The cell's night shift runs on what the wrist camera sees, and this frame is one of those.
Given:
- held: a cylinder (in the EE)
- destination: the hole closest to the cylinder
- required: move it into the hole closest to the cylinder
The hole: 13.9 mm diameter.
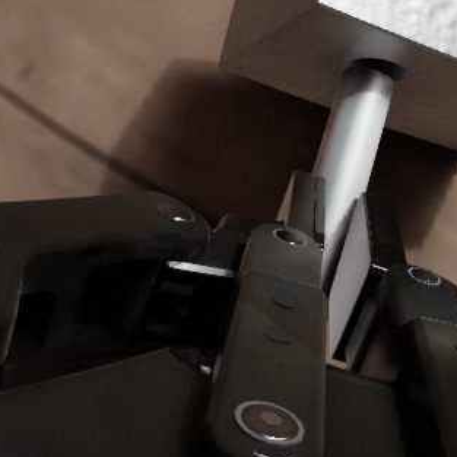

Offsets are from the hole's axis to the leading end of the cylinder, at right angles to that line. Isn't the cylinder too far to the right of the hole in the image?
No

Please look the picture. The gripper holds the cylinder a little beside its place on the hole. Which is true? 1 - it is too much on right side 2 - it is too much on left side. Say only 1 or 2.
2

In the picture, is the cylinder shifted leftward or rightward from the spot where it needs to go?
It's shifted leftward.

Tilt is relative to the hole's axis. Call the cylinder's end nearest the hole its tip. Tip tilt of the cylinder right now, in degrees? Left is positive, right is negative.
-6°

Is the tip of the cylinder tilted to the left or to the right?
The tip is tilted to the right.

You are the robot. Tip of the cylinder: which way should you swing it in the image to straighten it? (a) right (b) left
b
